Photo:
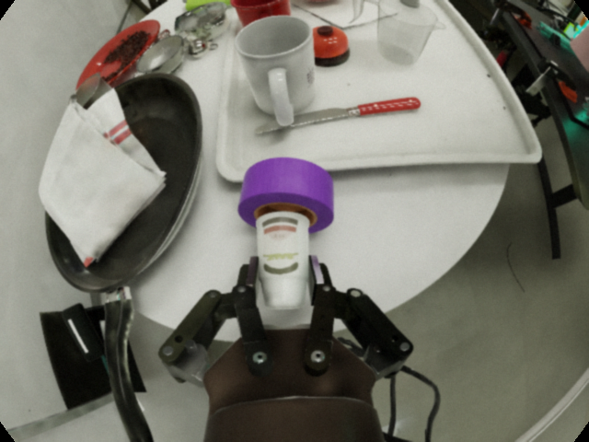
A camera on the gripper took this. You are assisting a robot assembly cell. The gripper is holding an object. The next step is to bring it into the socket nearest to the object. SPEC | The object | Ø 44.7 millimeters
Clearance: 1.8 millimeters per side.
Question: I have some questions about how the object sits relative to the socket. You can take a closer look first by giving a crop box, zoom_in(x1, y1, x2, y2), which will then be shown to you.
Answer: zoom_in(180, 160, 350, 330)
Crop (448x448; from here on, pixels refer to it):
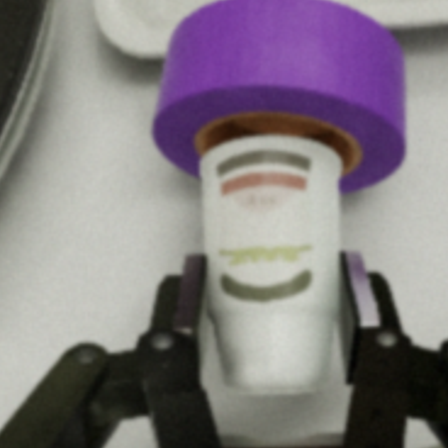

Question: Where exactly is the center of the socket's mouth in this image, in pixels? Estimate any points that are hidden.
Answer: x=277, y=152

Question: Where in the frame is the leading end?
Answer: x=270, y=164

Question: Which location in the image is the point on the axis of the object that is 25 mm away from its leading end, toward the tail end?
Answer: x=272, y=240

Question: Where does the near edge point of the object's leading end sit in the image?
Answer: x=273, y=133

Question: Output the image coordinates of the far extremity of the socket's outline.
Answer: x=275, y=180

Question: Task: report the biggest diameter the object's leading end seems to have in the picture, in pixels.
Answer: 142

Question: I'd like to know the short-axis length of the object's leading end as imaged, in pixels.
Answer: 56

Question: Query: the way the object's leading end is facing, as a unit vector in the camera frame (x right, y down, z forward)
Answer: [-0.04, -0.92, 0.40]

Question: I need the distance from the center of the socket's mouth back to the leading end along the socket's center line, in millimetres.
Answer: 4

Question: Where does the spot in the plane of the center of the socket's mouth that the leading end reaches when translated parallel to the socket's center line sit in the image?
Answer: x=271, y=153

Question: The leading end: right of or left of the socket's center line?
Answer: left

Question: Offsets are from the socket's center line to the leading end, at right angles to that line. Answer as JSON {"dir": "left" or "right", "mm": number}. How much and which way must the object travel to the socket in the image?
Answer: {"dir": "right", "mm": 2}

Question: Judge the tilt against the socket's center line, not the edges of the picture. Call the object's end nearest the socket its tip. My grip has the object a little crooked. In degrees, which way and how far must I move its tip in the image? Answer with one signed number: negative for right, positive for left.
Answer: -6°

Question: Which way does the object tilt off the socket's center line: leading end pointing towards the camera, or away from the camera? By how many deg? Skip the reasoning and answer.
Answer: 0°

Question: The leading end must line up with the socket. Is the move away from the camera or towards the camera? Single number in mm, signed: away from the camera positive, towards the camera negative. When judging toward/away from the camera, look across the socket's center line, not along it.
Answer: -1

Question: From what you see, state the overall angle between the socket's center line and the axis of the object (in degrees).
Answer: 6
